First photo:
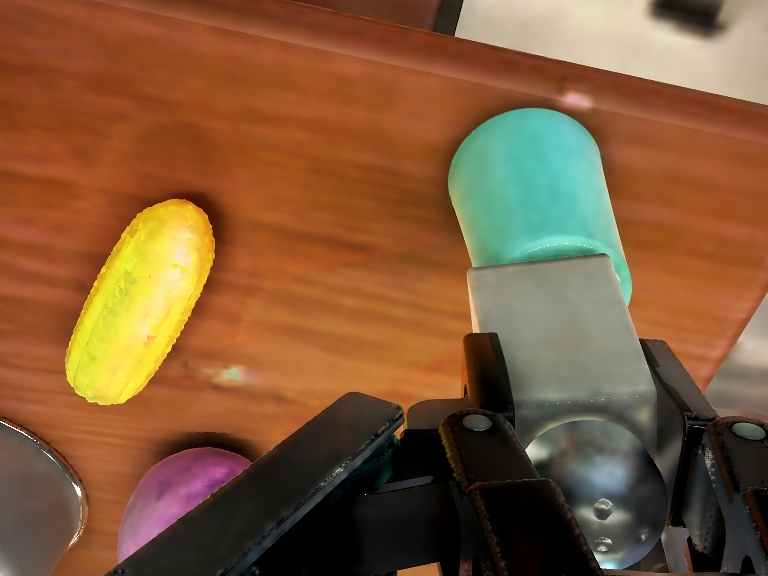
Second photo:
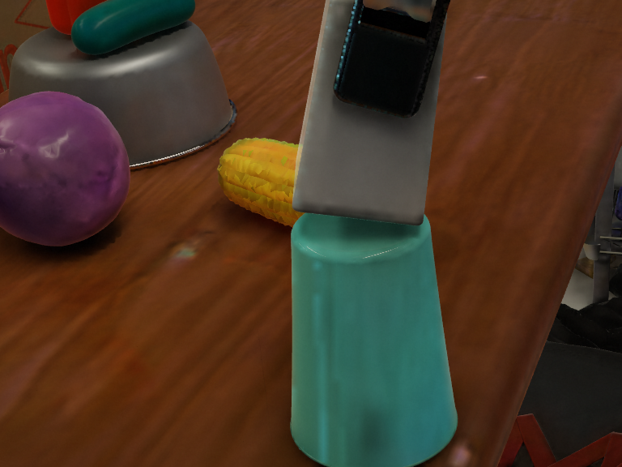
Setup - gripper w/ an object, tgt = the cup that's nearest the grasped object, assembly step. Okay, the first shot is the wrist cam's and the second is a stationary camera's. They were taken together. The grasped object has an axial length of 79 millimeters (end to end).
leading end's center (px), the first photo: (540, 320)
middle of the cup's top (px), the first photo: (558, 301)
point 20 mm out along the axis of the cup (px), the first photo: (572, 351)
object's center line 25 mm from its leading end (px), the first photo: (555, 372)
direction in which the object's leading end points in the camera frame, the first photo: [0.06, -0.42, 0.90]
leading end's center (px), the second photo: (356, 193)
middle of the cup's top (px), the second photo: (359, 223)
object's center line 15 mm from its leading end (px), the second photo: (363, 143)
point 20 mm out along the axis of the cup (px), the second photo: (355, 156)
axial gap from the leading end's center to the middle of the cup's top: 6.5 mm
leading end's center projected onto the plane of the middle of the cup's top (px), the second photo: (357, 214)
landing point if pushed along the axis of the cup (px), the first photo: (537, 305)
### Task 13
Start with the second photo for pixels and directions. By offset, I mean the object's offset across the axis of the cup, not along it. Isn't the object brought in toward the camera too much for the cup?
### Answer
No
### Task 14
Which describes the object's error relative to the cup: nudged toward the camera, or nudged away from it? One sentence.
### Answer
It's nudged away from the camera.
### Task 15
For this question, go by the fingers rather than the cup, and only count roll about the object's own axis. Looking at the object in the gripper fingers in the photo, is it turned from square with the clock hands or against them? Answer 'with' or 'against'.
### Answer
against
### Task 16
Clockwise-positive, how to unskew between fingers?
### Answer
+8°
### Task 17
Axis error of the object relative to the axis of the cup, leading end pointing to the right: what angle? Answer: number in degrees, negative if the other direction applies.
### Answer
-12
